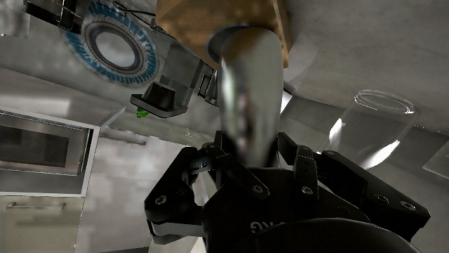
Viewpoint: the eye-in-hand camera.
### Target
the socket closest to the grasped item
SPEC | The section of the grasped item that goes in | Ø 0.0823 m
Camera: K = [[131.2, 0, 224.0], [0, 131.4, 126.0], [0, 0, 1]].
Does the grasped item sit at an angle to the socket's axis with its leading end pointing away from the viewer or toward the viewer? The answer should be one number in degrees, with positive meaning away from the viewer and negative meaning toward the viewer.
-1
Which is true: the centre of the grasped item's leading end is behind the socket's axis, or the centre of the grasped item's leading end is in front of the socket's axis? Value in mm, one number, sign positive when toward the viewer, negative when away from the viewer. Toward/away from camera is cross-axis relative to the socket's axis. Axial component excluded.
+7.5
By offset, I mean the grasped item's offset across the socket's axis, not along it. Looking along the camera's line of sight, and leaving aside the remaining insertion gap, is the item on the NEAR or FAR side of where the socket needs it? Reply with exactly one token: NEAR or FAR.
NEAR
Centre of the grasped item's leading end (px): [249, 50]
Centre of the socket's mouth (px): [237, 51]
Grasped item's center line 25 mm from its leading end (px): [249, 67]
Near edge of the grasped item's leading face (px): [251, 26]
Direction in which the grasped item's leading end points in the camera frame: [0.04, -0.99, 0.09]
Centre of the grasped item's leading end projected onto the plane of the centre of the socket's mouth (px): [249, 47]
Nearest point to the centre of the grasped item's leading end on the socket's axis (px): [237, 54]
